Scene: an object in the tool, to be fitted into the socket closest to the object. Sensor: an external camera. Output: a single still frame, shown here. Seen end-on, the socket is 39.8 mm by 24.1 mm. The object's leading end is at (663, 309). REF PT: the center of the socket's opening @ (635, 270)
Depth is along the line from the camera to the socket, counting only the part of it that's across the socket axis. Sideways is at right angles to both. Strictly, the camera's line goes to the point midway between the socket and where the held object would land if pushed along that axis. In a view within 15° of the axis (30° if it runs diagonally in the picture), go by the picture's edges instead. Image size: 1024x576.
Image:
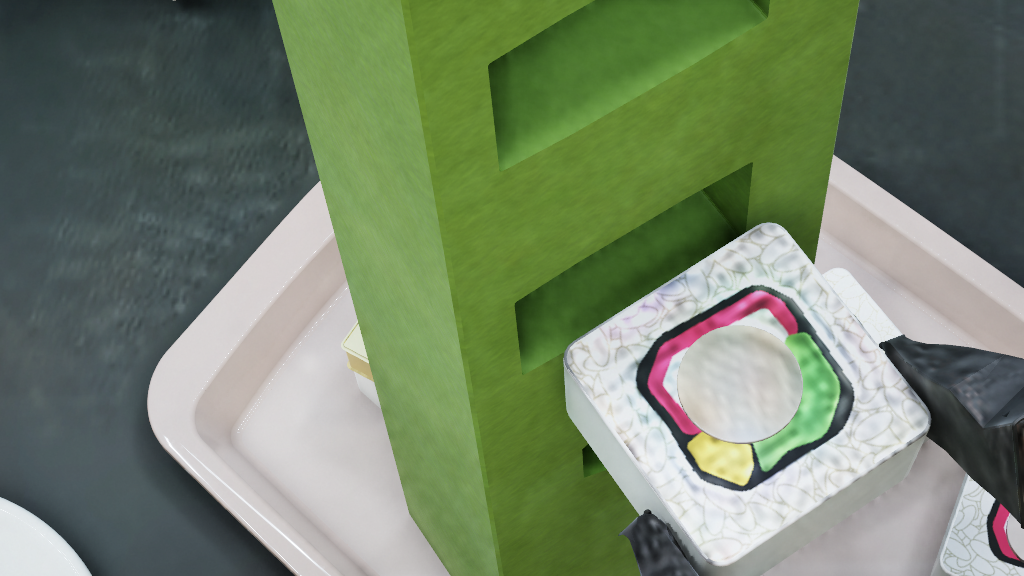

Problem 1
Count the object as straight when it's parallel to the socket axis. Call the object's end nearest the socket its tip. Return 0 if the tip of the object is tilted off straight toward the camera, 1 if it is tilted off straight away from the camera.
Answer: 0

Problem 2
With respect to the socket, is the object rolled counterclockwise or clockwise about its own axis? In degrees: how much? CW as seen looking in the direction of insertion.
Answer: Counterclockwise, 2.4°

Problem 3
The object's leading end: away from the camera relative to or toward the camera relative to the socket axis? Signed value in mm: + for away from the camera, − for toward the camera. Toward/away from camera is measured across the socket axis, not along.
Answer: +3

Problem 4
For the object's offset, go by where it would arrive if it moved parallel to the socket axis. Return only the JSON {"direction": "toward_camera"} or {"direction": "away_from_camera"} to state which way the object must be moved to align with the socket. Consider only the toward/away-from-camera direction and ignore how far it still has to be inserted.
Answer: {"direction": "toward_camera"}

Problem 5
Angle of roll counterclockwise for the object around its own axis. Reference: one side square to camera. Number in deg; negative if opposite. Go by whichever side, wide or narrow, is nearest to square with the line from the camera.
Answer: -14.6

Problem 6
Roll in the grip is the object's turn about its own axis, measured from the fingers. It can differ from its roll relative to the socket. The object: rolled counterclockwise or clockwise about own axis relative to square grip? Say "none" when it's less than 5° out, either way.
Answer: none

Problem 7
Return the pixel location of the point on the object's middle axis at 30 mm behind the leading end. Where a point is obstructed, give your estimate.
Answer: (789, 475)

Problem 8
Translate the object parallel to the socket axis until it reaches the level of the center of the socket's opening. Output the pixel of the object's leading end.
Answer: (639, 278)
